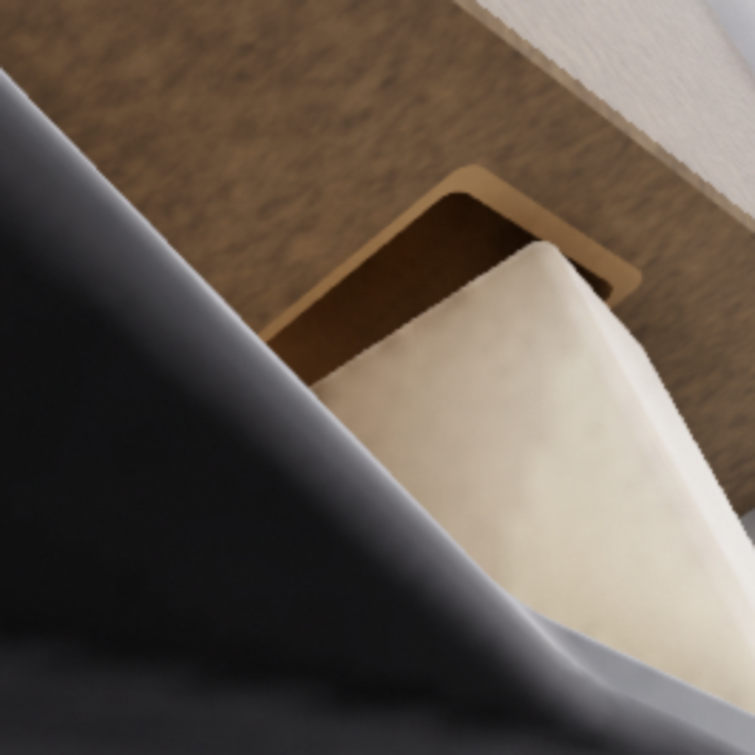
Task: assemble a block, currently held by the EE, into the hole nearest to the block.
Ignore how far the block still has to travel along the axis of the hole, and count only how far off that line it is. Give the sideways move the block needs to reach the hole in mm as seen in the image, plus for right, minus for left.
-2 mm
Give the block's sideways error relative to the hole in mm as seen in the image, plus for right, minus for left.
+2 mm
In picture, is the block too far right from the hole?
Yes
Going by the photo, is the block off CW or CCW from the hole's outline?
It's off 10° CW.
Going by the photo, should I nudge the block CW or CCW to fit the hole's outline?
Nudge it 10° CCW.
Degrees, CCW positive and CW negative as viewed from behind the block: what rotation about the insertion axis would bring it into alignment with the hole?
10°
